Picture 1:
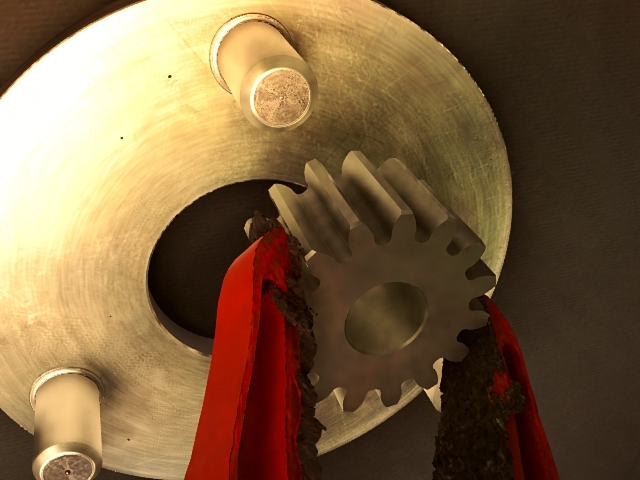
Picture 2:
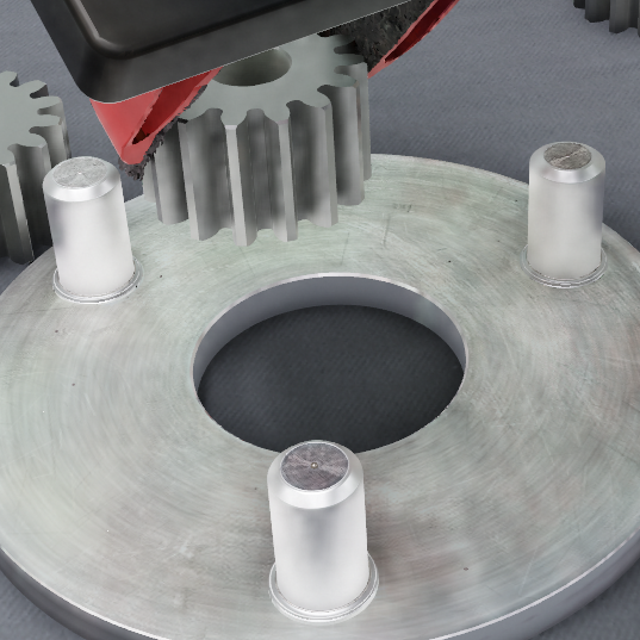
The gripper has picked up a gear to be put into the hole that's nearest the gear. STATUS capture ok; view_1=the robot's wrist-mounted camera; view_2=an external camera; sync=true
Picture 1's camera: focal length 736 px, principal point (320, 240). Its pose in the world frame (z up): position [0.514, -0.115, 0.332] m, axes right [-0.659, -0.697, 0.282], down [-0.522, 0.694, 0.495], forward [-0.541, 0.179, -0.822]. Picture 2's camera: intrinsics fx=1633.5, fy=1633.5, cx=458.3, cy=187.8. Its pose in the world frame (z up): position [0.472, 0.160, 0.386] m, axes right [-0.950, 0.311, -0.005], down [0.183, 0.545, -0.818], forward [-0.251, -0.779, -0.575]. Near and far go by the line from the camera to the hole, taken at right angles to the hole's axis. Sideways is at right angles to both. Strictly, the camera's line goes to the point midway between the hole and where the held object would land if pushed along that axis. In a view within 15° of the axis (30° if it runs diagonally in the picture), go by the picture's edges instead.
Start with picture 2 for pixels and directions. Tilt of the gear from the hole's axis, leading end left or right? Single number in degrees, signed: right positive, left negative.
0
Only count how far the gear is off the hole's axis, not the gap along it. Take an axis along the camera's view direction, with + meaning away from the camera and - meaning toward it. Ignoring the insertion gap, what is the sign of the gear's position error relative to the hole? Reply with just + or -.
+
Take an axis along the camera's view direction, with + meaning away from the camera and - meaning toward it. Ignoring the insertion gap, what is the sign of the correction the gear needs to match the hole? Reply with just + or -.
-
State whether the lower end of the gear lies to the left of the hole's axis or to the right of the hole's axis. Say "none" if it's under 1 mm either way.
left
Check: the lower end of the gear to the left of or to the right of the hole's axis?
left
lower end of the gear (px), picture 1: (341, 247)
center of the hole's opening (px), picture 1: (255, 275)
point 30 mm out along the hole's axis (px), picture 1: (285, 353)
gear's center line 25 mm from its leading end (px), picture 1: (386, 319)
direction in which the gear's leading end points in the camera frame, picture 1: [-0.29, -0.49, 0.82]
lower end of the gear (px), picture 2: (258, 180)
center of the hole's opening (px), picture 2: (329, 358)
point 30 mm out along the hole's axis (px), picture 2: (321, 228)
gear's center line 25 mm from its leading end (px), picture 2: (248, 65)
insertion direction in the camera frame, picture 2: [0.01, 0.82, 0.58]
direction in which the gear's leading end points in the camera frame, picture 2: [0.00, 0.83, 0.56]
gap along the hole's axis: 26 mm
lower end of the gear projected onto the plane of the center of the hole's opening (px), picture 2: (268, 288)
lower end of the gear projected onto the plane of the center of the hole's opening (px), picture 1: (306, 191)
